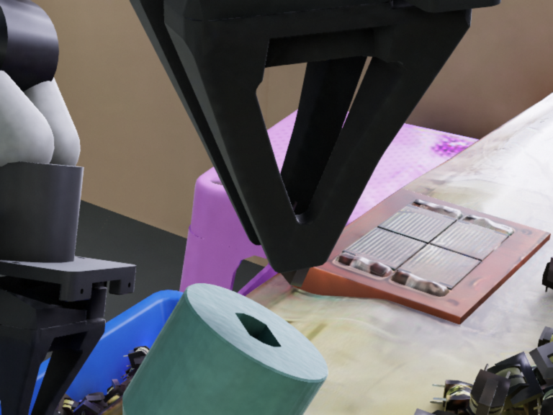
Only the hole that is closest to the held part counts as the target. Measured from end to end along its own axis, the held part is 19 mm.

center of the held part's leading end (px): (284, 272)
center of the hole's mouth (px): (258, 329)
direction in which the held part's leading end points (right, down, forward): [-0.39, 0.88, 0.26]
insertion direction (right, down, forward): [-0.51, 0.84, 0.20]
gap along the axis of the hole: 0.0175 m
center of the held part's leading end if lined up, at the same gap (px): (291, 276)
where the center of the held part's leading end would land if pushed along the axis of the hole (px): (251, 326)
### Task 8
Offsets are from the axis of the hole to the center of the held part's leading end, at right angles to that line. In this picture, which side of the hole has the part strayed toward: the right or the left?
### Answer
It has strayed toward the left.
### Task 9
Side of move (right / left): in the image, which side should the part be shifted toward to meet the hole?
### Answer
Right
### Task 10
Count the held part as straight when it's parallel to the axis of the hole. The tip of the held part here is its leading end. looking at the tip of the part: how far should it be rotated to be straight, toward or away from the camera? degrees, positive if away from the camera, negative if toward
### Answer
-4°
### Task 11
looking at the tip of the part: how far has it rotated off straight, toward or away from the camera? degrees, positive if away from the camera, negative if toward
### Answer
+4°
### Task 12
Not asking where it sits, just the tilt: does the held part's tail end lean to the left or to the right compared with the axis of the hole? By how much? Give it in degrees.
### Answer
left, 7 degrees
